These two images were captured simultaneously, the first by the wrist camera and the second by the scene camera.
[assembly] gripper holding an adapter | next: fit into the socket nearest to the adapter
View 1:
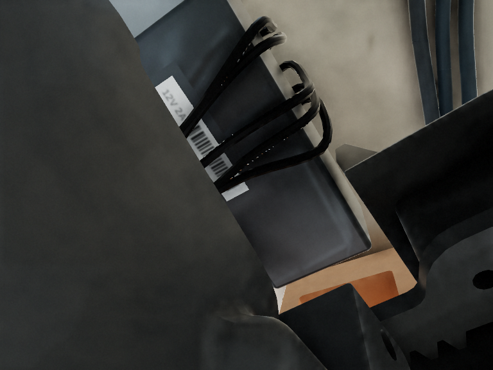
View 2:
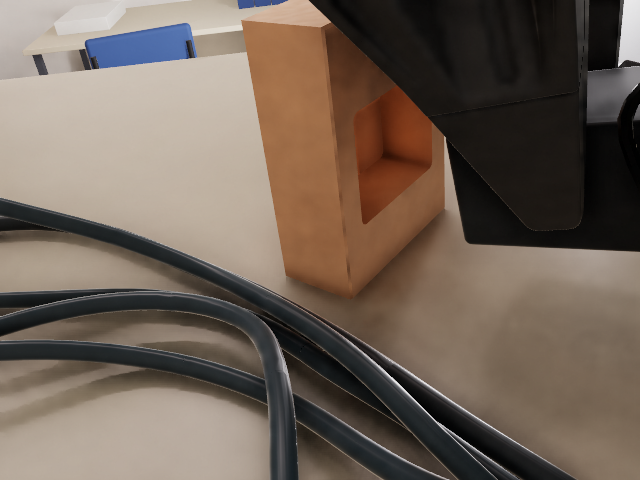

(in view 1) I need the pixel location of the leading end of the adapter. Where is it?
[320, 247]

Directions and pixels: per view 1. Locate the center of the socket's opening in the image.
[344, 304]

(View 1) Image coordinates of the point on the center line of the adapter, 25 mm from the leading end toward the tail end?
[285, 193]

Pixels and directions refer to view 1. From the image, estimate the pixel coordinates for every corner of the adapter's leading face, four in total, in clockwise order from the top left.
[279, 245], [361, 206], [374, 250], [274, 292]

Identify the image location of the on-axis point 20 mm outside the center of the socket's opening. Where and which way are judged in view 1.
[324, 258]

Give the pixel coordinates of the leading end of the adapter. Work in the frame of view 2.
[478, 160]

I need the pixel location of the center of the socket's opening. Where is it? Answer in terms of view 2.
[397, 143]

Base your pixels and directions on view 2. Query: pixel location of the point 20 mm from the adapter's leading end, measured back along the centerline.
[558, 157]

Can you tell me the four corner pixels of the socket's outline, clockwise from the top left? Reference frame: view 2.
[352, 114], [430, 63], [432, 166], [362, 227]

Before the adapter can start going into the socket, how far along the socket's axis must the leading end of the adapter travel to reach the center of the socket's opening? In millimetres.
24.4 mm

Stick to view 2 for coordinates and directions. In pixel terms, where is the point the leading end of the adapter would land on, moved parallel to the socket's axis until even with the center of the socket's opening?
[396, 144]

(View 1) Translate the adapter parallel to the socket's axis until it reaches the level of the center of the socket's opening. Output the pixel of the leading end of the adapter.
[345, 304]

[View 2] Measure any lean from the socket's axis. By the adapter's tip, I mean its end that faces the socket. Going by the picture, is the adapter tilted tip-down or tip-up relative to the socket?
tip-down

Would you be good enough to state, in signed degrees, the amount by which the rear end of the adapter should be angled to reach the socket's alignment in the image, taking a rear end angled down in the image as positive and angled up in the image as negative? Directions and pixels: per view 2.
+12°

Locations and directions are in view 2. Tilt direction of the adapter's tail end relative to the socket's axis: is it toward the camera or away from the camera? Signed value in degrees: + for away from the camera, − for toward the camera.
1
